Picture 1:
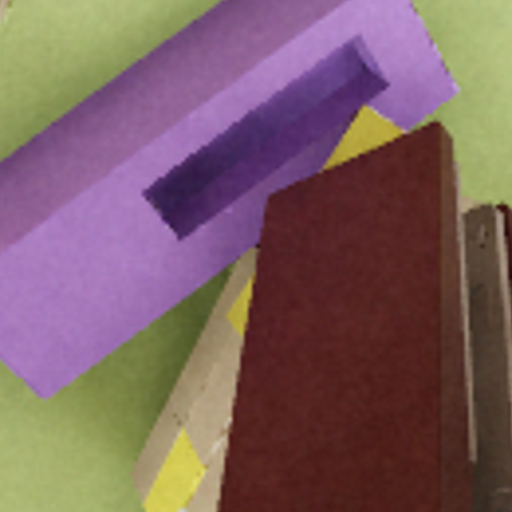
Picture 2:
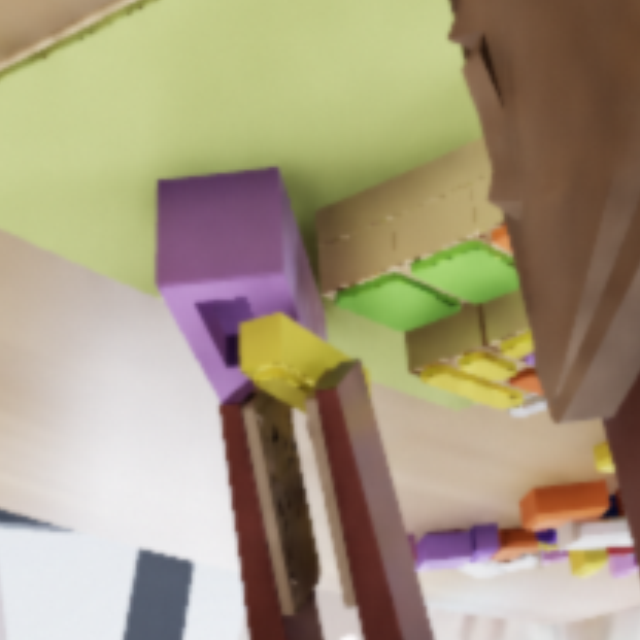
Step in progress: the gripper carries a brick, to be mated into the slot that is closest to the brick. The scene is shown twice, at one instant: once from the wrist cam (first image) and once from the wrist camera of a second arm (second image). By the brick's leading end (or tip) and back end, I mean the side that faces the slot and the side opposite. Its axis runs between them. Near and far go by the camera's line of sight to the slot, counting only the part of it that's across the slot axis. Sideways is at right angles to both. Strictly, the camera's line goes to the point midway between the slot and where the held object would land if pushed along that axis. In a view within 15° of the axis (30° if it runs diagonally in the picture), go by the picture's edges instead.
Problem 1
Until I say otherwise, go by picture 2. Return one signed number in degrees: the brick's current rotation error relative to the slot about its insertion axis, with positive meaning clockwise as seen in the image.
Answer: -22
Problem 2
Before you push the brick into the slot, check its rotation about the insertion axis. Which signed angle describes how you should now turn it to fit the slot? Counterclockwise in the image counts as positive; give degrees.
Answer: -22°
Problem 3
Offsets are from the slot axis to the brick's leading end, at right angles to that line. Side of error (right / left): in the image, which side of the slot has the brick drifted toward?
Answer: Right
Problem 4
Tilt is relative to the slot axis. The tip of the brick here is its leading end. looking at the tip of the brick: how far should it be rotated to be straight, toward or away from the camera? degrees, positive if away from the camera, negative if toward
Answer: -3°
